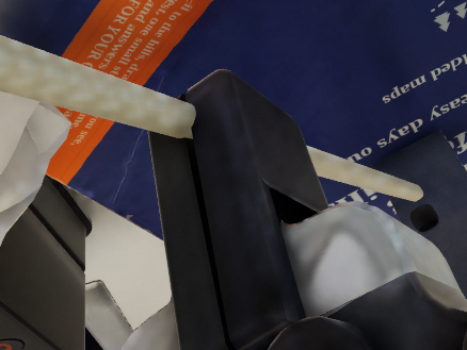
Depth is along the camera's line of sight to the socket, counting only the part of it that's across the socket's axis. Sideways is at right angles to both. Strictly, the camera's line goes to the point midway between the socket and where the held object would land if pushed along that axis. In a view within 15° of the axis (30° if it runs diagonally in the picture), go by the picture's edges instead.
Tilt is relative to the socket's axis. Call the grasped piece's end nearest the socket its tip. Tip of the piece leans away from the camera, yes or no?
Yes
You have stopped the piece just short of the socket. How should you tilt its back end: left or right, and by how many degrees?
Right, 10°
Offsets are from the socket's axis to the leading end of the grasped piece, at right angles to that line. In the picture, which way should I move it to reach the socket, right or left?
left
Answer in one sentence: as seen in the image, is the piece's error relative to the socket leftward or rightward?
Its error is rightward.
